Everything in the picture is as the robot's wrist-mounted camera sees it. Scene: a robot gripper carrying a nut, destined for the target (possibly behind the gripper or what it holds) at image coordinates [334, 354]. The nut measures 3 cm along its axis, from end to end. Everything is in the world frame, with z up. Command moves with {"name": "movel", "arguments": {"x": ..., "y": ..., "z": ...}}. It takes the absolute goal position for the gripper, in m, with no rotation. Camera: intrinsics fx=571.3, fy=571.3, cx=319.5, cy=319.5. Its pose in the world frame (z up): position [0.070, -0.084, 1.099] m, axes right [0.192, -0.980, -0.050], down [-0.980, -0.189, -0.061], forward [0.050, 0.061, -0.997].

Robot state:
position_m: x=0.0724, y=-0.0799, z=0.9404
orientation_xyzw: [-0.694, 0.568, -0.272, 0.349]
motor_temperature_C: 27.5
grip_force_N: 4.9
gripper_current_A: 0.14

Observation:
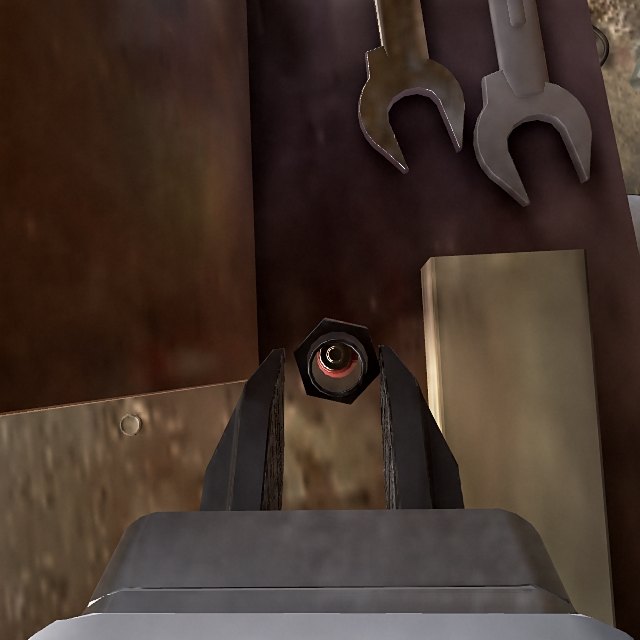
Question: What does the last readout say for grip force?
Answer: 4.9 N
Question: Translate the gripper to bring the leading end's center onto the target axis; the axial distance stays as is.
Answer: {"name": "movel", "arguments": {"x": 0.0728, "y": -0.0786, "z": 0.9404}}
